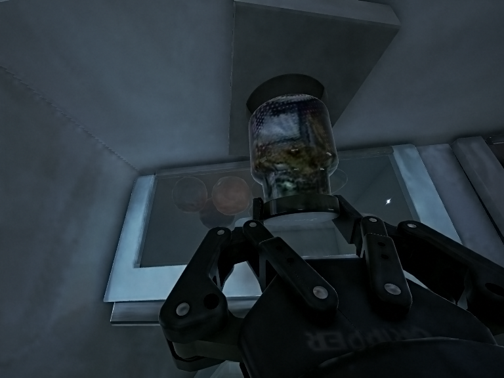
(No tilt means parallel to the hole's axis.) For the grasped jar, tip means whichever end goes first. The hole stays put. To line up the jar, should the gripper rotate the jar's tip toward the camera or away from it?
Rotate the tip 7° away from the camera.
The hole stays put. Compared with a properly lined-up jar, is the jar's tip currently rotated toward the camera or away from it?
The tip is rotated 7° toward the camera.
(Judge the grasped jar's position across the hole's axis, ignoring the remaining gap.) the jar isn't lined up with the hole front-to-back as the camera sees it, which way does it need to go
forward, toward the camera
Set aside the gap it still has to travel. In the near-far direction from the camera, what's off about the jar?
It's too far from the camera.
